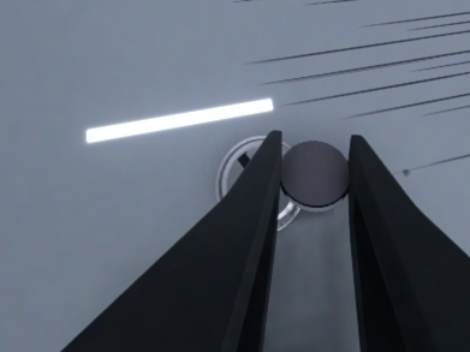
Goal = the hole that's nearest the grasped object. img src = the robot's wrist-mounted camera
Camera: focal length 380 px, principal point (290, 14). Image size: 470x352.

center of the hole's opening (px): (263, 183)
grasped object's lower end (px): (314, 177)
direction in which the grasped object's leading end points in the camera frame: [-0.01, 0.81, 0.59]
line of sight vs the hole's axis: 6 deg
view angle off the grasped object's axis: 31 deg

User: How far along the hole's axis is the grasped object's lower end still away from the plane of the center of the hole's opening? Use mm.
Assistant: Unclear from nearly end-on: probably 11 to 25 mm. A look from the side would settle it.
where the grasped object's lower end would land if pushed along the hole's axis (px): (302, 177)
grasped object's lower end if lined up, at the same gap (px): (269, 184)

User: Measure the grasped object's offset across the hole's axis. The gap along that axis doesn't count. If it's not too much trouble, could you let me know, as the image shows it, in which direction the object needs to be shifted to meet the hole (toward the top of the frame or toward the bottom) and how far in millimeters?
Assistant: Toward the bottom of the frame, 2 mm

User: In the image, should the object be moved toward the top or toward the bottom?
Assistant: Bottom

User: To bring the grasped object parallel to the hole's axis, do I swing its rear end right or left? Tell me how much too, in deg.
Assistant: Can't tell exactly from this view: probably between 12 deg left and 16 deg right. A closer look or another angle would help.

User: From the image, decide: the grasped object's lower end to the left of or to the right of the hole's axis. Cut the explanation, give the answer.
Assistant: right

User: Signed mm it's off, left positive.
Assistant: -13 mm

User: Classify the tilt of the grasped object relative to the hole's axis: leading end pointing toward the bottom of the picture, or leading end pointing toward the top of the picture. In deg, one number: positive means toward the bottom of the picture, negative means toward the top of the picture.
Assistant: +30

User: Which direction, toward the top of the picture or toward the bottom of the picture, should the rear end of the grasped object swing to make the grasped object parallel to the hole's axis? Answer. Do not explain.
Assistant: down
